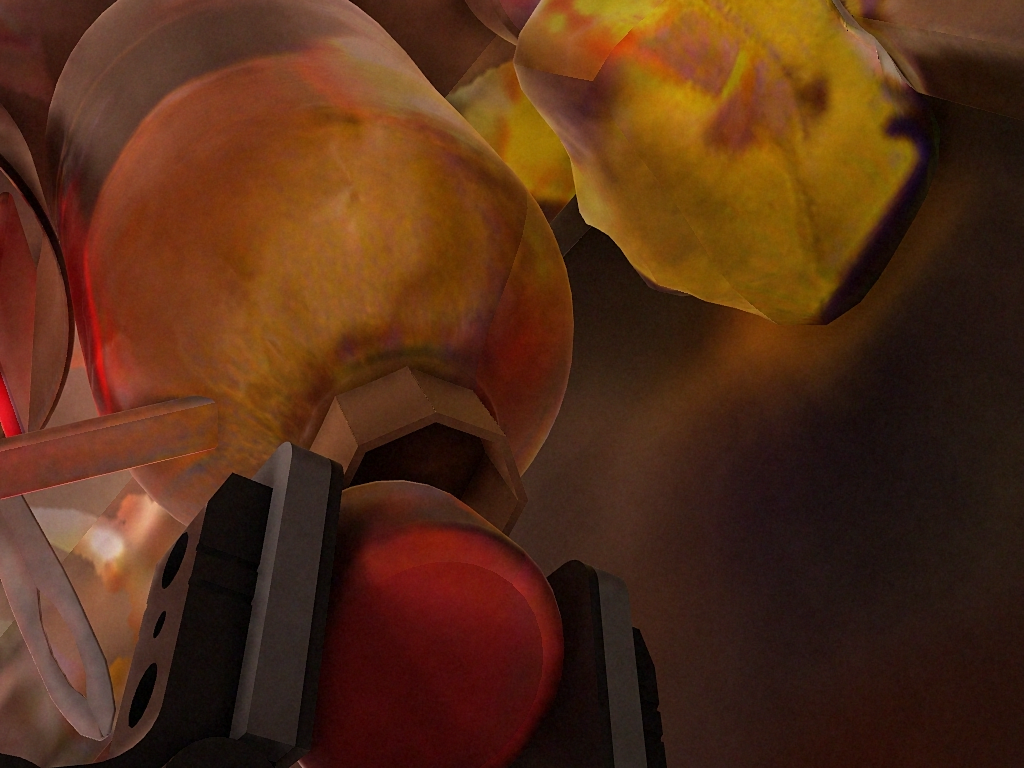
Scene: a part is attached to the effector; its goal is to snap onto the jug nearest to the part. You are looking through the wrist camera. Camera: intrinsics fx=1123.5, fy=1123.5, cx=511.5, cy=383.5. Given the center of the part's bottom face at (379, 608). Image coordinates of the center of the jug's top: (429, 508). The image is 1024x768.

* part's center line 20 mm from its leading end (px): (429, 670)
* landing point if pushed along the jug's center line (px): (359, 557)
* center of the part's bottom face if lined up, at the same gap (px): (454, 555)

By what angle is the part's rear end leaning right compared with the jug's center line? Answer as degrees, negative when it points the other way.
+9

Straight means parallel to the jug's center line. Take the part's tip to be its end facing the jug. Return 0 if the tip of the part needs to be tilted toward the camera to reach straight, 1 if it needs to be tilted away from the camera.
0

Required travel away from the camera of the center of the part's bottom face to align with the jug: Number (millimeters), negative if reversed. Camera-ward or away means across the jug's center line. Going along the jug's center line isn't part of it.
-2.4

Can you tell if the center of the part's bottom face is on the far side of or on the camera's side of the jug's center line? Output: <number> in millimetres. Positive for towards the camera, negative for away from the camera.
-2.4

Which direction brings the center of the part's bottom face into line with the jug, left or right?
right

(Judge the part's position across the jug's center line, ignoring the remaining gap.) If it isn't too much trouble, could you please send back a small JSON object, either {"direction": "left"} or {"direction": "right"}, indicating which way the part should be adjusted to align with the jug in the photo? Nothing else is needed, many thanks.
{"direction": "right"}
